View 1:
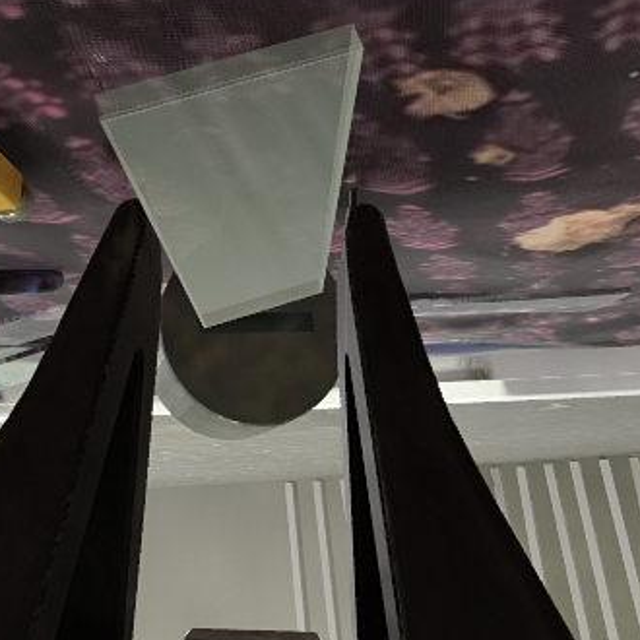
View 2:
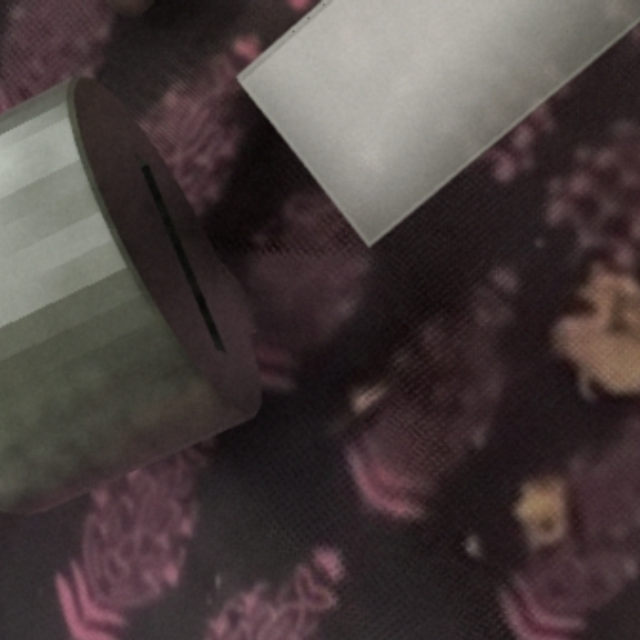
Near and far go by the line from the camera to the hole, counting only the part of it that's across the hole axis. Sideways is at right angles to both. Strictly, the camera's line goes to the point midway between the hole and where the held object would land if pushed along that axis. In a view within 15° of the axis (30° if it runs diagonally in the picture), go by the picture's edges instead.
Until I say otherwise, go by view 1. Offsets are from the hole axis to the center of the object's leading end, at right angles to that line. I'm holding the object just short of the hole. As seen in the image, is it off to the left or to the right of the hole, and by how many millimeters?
To the left, 3.5 mm

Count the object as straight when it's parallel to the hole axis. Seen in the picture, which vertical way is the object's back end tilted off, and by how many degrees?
Down, 2°

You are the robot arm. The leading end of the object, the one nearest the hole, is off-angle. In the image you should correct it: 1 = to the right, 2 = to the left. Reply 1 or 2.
2

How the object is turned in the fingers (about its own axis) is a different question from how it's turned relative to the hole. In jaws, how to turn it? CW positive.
+17°

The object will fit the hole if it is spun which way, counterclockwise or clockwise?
clockwise
